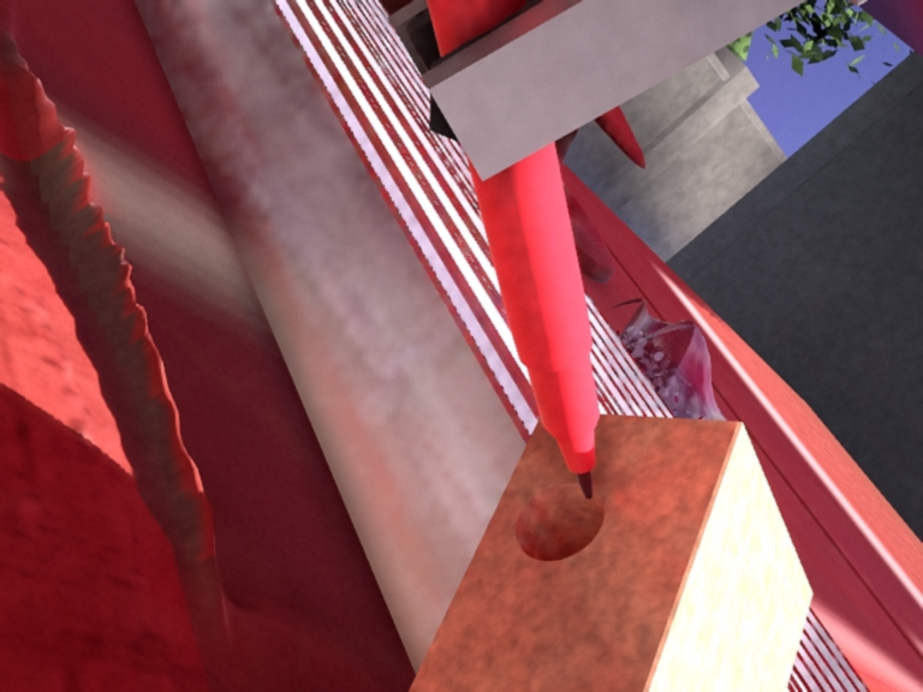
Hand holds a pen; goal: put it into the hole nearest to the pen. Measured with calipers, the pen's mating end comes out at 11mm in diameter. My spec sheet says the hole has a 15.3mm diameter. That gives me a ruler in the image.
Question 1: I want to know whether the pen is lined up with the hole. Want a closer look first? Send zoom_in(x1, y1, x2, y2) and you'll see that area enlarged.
zoom_in(400, 270, 760, 630)
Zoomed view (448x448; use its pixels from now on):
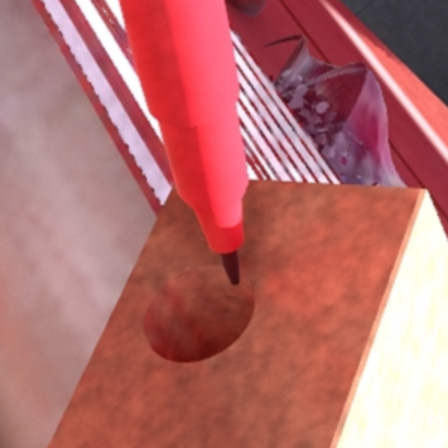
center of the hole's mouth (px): (198, 312)
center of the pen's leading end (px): (235, 284)
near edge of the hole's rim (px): (221, 352)
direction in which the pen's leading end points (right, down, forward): [0.22, 0.77, 0.60]
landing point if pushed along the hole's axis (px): (239, 290)

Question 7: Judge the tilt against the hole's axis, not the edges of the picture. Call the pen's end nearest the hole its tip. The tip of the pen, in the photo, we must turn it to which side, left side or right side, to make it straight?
right

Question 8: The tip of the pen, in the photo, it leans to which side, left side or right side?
left
